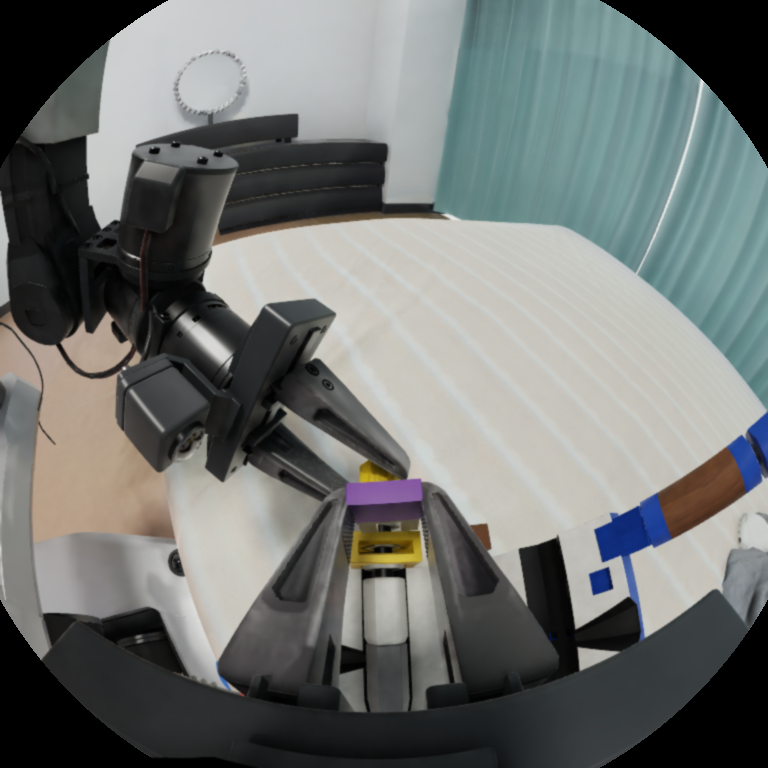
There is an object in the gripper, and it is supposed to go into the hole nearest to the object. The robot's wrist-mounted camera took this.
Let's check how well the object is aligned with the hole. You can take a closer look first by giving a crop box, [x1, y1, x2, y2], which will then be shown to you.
[320, 450, 450, 580]
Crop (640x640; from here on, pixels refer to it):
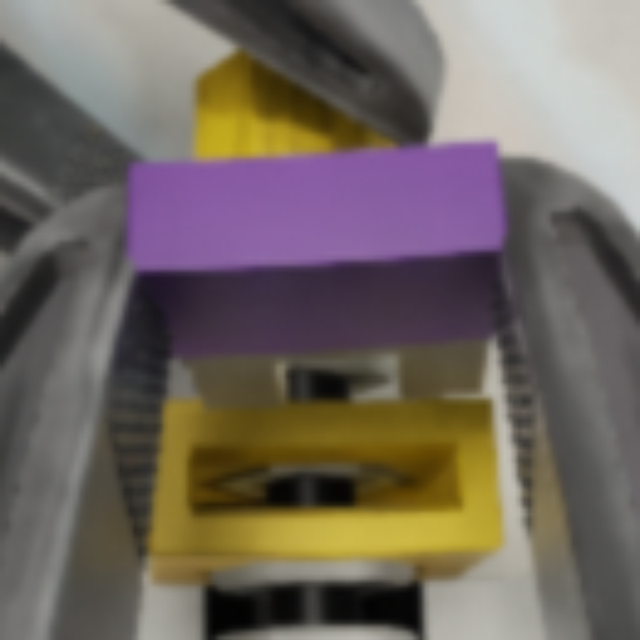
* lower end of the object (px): (344, 393)
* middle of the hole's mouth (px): (326, 480)
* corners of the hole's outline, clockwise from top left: (189, 447), (459, 443), (463, 509), (190, 513)
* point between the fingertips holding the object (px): (322, 237)
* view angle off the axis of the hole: 12.4°

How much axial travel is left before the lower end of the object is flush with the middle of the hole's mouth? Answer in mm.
Can't tell exactly from nearly end-on: about 3 to 18 mm. A side view would settle it.
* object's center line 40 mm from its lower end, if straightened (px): (418, 244)
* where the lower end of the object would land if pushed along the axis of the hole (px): (334, 412)

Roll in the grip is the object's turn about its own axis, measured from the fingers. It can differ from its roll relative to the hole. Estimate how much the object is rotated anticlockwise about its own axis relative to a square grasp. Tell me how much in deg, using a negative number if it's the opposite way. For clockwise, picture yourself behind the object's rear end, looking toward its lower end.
+0.6

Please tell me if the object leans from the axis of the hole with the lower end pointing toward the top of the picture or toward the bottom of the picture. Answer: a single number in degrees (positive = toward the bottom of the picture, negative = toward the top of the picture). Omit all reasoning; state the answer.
+2.3

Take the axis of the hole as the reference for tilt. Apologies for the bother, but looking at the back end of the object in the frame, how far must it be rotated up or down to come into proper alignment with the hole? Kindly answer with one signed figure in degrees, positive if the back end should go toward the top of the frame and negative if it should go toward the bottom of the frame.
-2.3°

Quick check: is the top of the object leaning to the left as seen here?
Yes.

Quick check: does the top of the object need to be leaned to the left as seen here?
No.

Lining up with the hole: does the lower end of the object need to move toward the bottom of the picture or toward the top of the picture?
down

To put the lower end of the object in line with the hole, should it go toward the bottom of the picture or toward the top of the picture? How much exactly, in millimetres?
down, 6.7 mm
